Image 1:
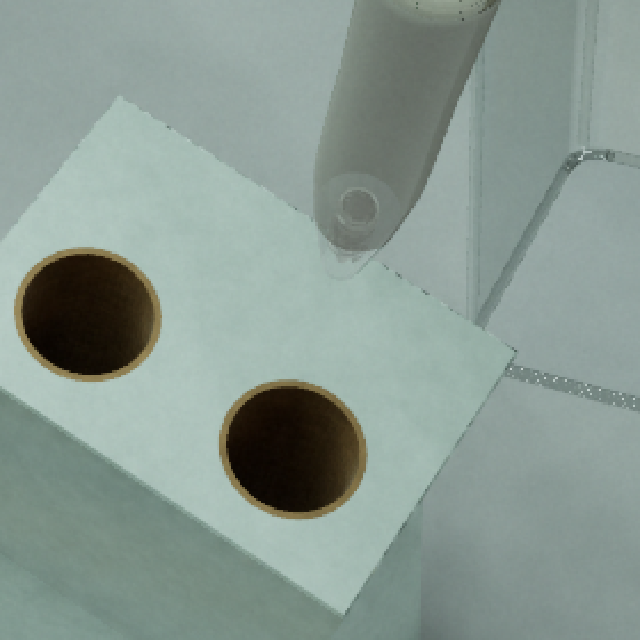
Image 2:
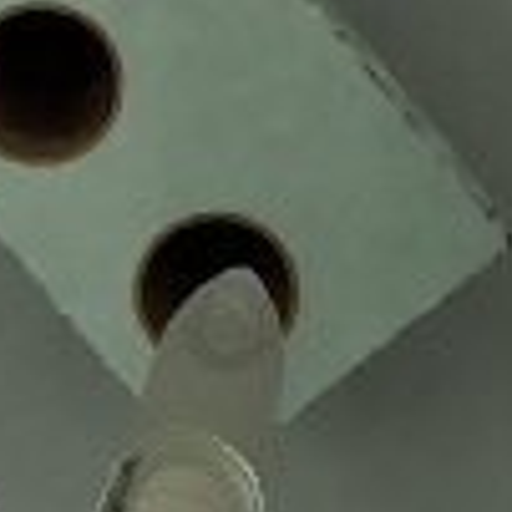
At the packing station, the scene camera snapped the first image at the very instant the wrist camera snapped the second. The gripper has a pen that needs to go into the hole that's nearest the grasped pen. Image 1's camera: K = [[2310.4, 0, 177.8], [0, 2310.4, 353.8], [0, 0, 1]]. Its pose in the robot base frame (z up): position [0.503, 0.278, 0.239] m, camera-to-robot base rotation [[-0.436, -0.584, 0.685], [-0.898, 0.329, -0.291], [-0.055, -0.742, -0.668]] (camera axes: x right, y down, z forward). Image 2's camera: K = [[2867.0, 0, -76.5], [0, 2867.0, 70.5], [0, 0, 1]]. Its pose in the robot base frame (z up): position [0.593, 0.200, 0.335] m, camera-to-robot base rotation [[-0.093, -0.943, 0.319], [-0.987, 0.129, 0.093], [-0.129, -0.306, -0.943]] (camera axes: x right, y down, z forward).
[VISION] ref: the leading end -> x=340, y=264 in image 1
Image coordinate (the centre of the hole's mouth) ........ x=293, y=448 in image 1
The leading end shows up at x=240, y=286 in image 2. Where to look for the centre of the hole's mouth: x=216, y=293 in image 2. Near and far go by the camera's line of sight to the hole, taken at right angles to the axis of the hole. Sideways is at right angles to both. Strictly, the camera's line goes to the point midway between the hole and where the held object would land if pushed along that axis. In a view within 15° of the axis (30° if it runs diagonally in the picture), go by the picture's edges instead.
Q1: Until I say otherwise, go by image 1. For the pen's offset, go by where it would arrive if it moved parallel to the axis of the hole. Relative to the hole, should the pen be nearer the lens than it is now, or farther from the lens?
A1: Nearer
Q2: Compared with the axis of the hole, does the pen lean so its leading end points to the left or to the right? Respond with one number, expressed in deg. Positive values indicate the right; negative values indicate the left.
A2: 3
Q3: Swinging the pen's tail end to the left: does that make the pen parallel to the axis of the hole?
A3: no
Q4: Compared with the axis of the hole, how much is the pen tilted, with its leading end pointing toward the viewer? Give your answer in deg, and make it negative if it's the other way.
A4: -5
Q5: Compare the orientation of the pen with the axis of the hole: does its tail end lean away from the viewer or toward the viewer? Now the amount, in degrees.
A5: toward, 5°
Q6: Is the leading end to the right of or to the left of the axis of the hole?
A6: left
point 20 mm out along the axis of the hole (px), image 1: x=331, y=371
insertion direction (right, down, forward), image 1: [-0.14, 0.41, 0.90]
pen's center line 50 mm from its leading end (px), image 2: x=192, y=474
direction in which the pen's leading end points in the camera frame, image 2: [0.17, -0.18, 0.97]
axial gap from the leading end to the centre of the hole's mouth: 29.0 mm
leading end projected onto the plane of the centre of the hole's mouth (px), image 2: x=229, y=221
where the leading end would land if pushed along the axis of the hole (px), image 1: x=283, y=386
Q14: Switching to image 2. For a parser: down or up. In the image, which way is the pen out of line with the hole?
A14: up
